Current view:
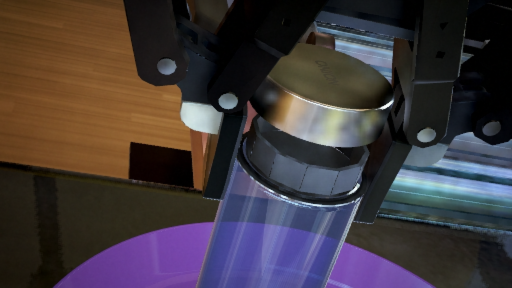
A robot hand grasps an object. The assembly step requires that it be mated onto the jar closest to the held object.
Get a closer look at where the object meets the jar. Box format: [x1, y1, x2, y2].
[200, 0, 430, 230]
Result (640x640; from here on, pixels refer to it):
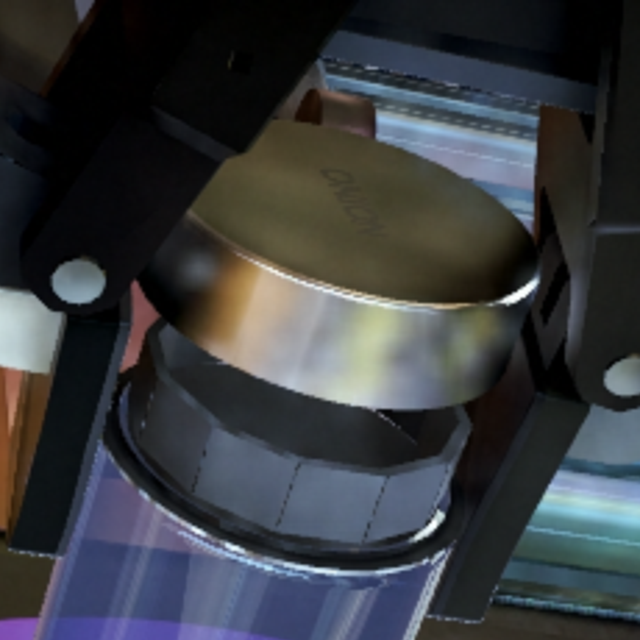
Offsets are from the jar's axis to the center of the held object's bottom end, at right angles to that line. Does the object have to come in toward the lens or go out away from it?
in
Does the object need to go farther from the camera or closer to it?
Closer to the camera, by 5.3 mm.
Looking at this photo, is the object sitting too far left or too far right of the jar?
It's sitting too far left.
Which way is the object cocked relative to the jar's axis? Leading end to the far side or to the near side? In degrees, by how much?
0°
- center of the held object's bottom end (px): (321, 303)
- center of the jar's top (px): (309, 377)
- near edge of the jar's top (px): (282, 457)
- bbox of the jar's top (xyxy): [147, 292, 469, 474]
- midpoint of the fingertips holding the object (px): (236, 546)
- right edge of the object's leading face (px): (507, 363)
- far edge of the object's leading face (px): (346, 229)
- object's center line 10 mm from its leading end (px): (346, 225)
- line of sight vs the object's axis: 64°
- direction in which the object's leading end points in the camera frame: [-0.24, 0.83, 0.50]
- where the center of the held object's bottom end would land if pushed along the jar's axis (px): (304, 352)
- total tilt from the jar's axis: 1°
